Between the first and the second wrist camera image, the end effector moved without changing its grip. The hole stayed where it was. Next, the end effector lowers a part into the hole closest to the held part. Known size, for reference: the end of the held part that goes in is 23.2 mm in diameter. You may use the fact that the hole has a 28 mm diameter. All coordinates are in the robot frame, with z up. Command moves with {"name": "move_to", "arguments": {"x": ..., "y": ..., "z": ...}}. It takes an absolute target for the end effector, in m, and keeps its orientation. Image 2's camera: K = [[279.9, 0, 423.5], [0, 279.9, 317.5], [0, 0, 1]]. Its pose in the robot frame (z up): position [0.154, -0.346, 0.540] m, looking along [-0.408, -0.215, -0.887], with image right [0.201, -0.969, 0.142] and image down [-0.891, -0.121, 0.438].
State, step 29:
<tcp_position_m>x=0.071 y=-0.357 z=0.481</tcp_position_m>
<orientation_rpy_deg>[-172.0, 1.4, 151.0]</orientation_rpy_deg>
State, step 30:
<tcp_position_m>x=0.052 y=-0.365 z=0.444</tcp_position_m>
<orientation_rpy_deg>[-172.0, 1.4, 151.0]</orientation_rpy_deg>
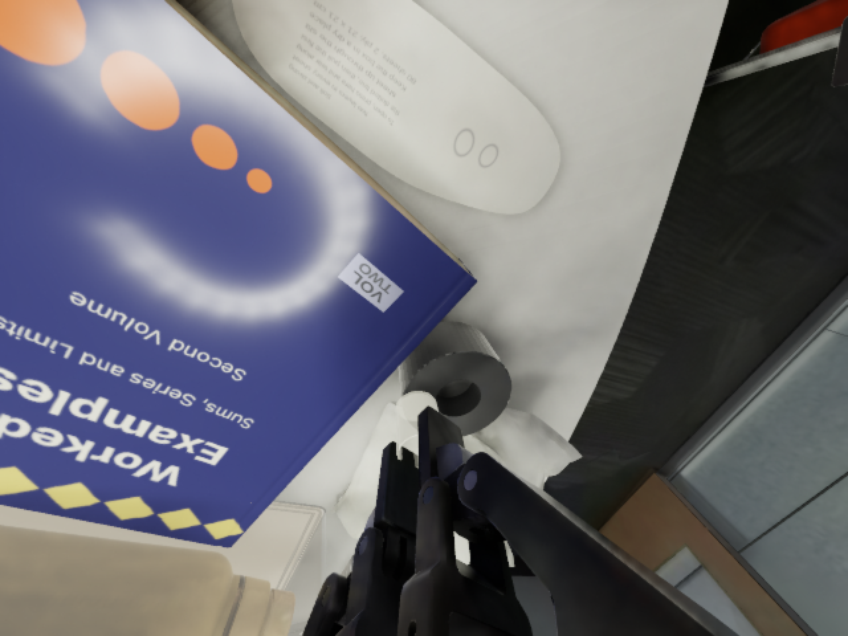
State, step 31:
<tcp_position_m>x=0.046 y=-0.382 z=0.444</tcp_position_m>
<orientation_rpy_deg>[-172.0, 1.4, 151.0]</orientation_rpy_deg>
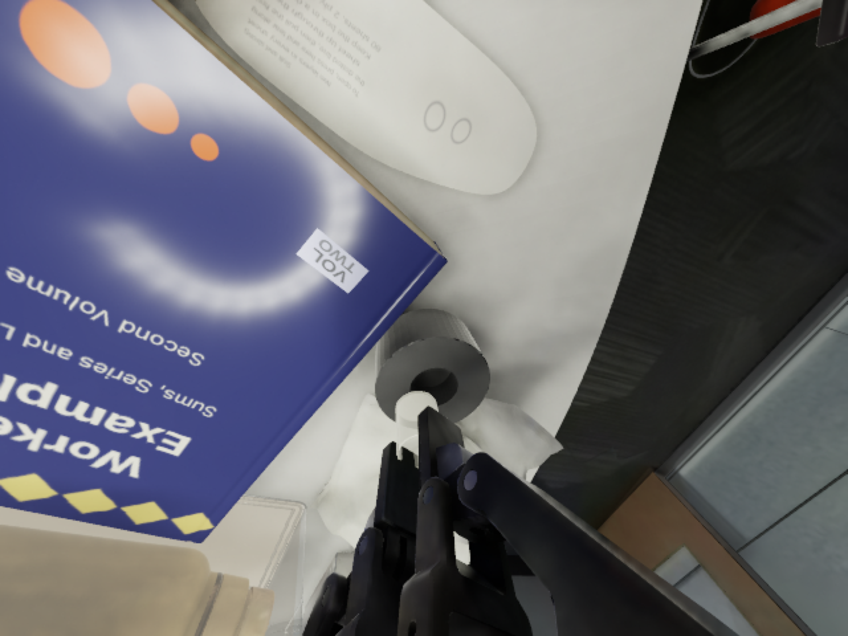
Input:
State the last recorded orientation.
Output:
[-172.0, 1.4, 151.0]
